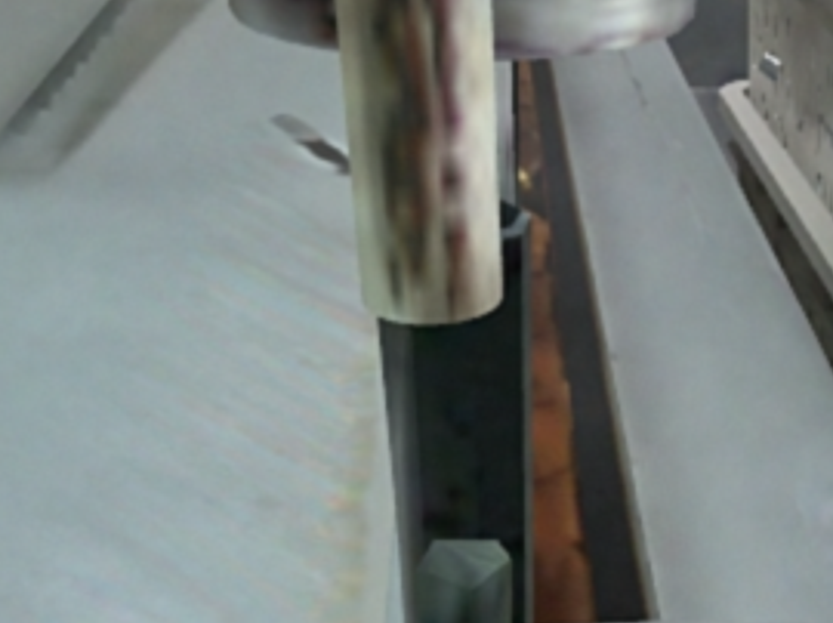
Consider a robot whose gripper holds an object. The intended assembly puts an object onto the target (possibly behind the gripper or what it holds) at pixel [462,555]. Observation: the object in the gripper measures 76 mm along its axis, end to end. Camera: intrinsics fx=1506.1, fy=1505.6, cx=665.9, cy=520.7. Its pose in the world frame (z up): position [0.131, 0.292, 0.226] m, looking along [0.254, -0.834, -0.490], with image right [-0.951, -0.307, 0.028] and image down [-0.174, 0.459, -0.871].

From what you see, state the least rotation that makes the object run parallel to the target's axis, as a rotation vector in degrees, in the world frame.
[2, 0, 0]
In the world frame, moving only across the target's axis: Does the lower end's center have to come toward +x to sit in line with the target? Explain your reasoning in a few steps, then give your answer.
Move to the right ≈ 1.6 mm, along [-0.90, -0.44, 0.00]
Move away from the viewer ≈ -7.8 mm, along [0.44, -0.90, 0.00]
x: 1.6 × -0.9 + -7.8 × 0.44 = -4.9 mm
Answer: No
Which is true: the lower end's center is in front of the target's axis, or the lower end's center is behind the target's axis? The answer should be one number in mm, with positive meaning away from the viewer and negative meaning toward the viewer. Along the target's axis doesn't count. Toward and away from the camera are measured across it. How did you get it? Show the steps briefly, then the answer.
Lower end at (432, 296), target at (462, 555)
Gap along the axis ≈ 22.3 mm
Pushed straight on, it lands at (443, 515)
Its miss has a component of 41.1 px away from the viewer
Scale that way ≈ 5.28 px/mm
Offset = 41.1 / 5.28 = 7.8 mm
Answer: 7.8
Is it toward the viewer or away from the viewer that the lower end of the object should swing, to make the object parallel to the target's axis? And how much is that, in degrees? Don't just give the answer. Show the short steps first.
If it were straight, the object would be seen about 69° from end-on
It's seen about 68° from end-on
Its top leans 69 - 68 = 1° toward the viewer, so its lower end points away from the viewer
Answer: Toward, 1°
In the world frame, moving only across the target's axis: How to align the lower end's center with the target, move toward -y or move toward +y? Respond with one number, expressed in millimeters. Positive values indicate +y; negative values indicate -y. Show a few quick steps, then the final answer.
Move to the right ≈ 1.6 mm, along [-0.90, -0.44, 0.00]
Move away from the viewer ≈ -7.8 mm, along [0.44, -0.90, 0.00]
y: 1.6 × -0.44 + -7.8 × -0.9 = 6.3 mm
Answer: 6.3
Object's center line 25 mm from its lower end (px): (414, 6)
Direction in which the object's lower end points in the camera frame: [-0.02, 0.86, 0.52]
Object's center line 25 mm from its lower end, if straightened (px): (417, 4)
